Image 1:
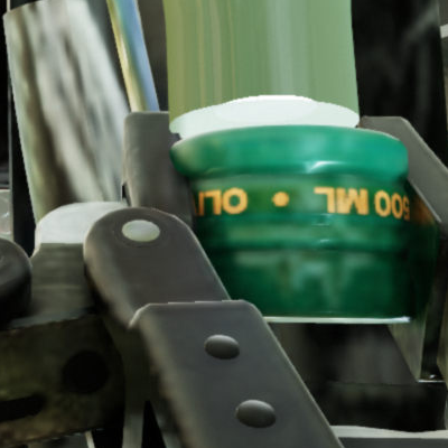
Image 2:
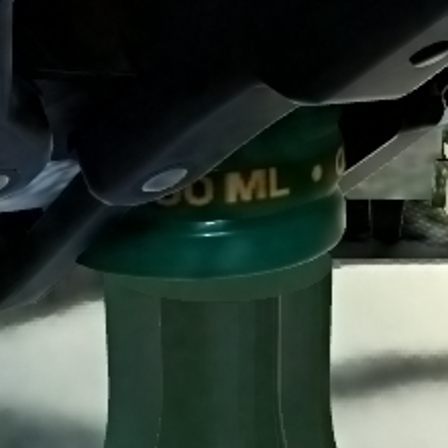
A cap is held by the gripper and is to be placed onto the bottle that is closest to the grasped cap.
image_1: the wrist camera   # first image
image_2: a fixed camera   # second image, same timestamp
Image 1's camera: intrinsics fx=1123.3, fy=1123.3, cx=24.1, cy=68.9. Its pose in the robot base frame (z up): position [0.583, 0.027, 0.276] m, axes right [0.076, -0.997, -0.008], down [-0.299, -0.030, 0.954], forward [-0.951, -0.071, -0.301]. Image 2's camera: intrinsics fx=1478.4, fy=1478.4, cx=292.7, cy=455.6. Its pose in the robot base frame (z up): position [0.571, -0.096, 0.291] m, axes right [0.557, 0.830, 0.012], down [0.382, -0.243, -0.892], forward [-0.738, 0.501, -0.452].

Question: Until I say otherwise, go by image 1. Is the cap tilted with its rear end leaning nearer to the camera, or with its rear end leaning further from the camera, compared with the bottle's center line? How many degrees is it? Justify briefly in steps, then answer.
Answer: Leading end at [284, 144]
20 mm back along its center line: [290, 295]
If it were straight, that would be at [294, 294]
The difference has a component of 1.1 px further from the camera
At about 0.83 px/mm, that's 1.1 / 0.83 = 1.3 mm
Its rear end leans asin(1.3 / 20) = 4° that way, so its leading end points nearer to the camera
Final answer: Further, 4 degrees
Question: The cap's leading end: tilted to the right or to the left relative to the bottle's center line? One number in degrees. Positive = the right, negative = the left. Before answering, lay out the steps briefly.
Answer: Leading end at [284, 144]
20 mm back along its center line: [290, 295]
If it were straight, that would be at [294, 294]
The difference has a component of 4.5 px to the left
At about 7.91 px/mm, that's 4.5 / 7.91 = 0.6 mm
Its rear end leans asin(0.6 / 20) = 2° that way, so its leading end points to the right
Final answer: 2
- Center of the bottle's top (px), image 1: [262, 124]
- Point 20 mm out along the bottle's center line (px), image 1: [271, 273]
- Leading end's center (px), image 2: [200, 242]
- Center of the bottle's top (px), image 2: [218, 261]
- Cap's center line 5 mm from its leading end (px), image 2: [198, 197]
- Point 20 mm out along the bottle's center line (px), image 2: [216, 77]
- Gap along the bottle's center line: 2.8 mm
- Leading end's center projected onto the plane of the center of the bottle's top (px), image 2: [201, 267]
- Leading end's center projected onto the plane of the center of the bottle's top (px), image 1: [283, 123]
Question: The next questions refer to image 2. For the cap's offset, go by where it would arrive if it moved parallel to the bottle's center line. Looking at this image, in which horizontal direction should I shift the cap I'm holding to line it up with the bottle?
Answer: To the right.
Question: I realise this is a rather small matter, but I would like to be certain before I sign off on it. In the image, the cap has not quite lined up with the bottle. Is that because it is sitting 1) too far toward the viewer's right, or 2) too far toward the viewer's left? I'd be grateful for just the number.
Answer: 2
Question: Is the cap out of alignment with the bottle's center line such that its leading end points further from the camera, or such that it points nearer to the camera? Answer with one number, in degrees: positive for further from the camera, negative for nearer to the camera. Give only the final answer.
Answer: -4
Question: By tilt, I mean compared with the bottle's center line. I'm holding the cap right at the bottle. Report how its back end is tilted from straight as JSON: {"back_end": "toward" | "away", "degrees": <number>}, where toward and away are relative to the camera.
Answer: {"back_end": "away", "degrees": 4}
